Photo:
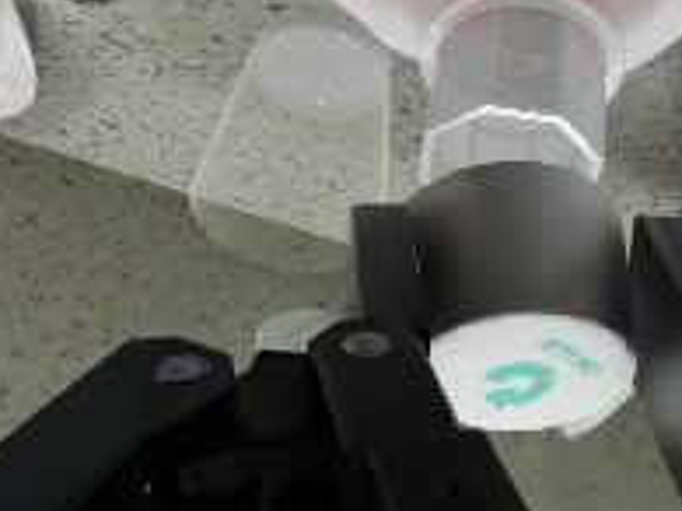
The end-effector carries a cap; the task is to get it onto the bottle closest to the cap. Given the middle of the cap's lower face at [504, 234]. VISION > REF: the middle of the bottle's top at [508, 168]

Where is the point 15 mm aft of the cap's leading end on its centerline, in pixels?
[513, 323]

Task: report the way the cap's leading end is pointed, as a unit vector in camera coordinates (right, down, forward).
[0.02, -0.74, 0.67]

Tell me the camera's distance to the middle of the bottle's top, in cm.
18.6 cm

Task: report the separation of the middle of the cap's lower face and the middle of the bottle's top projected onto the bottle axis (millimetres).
11.9 mm

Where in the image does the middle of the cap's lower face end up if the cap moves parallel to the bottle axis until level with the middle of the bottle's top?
[510, 170]

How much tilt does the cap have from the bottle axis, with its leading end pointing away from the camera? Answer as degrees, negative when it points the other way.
1

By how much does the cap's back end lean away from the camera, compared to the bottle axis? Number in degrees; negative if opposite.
-1

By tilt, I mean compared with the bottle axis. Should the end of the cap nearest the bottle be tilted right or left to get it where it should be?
right

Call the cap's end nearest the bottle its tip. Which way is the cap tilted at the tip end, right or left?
Left
